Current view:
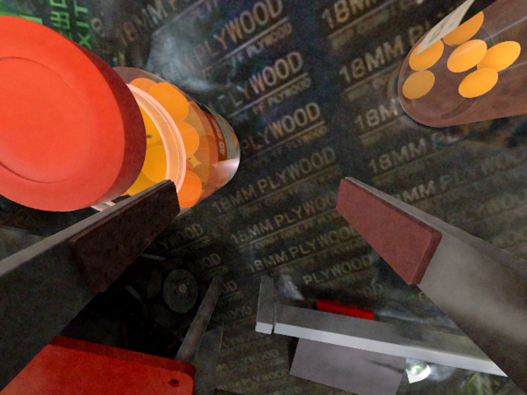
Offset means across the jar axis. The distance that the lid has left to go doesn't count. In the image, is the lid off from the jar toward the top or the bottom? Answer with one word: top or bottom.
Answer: top
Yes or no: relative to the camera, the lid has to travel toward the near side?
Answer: Yes
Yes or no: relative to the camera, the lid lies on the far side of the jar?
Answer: Yes
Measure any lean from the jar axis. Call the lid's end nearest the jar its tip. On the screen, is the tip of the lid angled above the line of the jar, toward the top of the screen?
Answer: No
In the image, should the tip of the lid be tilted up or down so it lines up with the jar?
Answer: up
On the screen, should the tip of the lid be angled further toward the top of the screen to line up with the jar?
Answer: Yes
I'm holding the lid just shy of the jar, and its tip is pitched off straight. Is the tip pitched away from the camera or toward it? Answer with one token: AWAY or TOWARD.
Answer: AWAY
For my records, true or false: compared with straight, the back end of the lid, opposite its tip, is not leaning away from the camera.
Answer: True
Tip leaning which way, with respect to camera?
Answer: Away from the camera.
